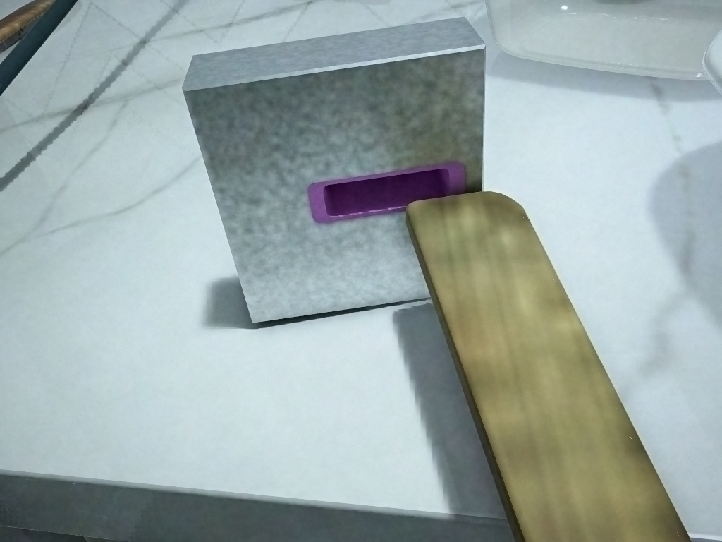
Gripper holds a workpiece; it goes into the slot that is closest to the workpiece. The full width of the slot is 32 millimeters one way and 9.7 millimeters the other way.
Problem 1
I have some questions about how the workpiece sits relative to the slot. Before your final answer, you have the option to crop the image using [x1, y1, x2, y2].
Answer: [260, 102, 700, 542]
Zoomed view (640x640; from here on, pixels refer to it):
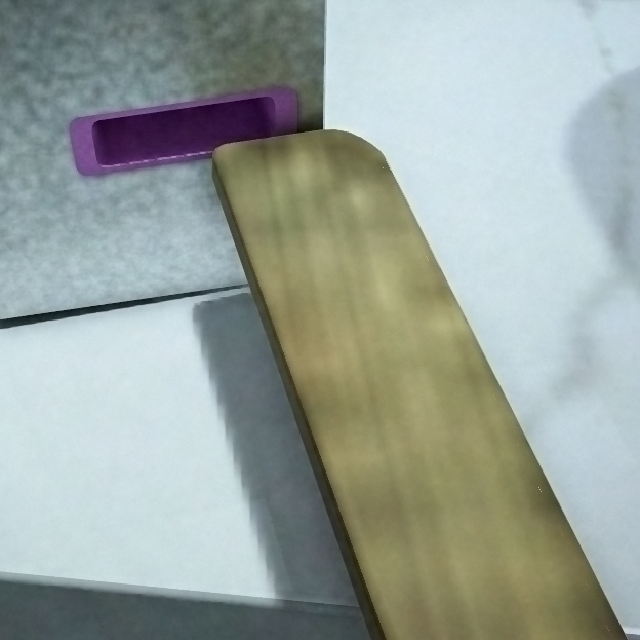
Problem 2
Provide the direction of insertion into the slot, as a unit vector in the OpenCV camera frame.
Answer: [-0.09, -0.61, 0.78]
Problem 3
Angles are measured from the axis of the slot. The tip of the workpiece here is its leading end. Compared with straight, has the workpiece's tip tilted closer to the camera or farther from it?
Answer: Closer to the camera.
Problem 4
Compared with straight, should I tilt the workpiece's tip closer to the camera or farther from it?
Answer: Farther from the camera.
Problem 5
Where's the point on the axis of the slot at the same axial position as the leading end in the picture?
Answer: (186, 137)
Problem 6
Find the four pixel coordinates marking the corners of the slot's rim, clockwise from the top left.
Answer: (89, 121), (275, 95), (276, 143), (98, 169)
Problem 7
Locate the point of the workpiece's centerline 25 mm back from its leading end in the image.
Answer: (326, 238)
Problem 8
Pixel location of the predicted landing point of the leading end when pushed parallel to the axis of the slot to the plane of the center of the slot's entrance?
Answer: (288, 139)
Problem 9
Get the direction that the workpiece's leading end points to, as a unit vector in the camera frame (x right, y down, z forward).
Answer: [-0.11, -0.66, 0.74]
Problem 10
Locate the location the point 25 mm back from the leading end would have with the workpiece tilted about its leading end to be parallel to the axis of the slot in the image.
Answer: (325, 229)
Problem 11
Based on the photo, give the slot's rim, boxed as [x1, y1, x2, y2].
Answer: [89, 95, 276, 169]
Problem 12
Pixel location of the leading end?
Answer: (290, 144)
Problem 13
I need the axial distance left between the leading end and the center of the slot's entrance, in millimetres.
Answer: 2
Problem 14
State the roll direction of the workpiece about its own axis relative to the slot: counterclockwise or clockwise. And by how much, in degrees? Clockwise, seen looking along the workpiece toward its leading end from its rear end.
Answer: 4.5 deg clockwise
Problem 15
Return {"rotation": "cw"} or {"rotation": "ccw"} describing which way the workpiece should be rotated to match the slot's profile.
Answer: {"rotation": "ccw"}
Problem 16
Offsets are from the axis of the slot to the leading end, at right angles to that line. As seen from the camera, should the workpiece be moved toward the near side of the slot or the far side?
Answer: near
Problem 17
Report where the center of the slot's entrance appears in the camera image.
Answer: (184, 132)
